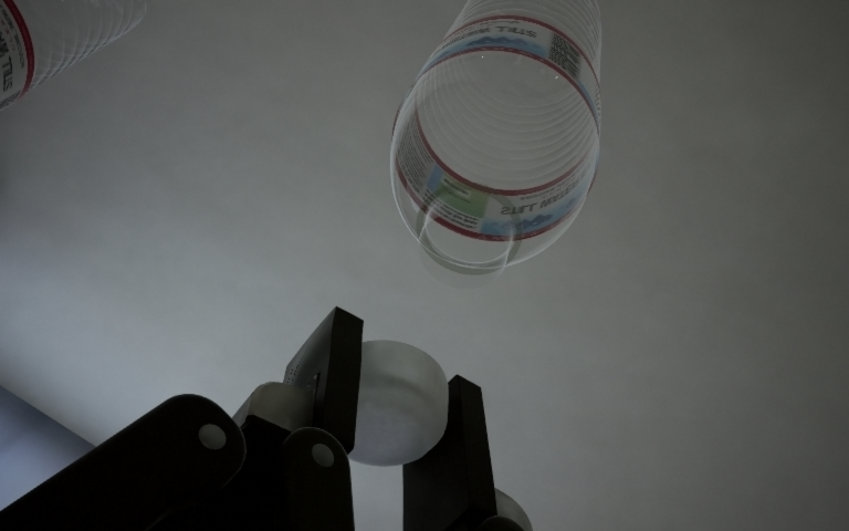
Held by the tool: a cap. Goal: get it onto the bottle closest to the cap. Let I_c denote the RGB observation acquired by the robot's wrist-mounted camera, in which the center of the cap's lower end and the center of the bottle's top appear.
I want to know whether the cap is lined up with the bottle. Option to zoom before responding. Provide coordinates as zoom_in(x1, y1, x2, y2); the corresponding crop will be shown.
zoom_in(250, 160, 600, 510)
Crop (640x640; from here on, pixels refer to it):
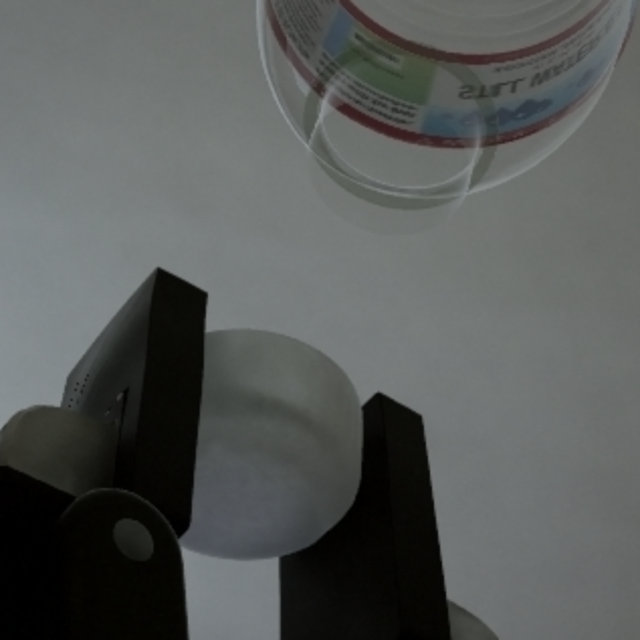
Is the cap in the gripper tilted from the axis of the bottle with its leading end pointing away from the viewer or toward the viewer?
Away
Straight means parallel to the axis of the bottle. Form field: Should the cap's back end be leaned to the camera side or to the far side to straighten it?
The back end should be leaned 3° to the far side.
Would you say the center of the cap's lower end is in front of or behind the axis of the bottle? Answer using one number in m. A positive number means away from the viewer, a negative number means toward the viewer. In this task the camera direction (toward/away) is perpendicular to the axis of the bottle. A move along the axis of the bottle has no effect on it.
0.0168
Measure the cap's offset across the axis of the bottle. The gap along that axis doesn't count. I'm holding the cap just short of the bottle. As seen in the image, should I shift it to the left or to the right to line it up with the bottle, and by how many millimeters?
To the right, 7.2 mm
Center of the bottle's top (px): (387, 168)
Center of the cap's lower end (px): (245, 415)
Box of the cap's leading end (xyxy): [129, 325, 362, 495]
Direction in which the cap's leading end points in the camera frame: [0.01, -0.57, 0.82]
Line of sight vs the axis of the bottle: 35 degrees
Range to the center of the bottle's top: 18.2 cm
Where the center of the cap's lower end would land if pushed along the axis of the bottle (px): (307, 243)
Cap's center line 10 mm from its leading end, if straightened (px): (223, 475)
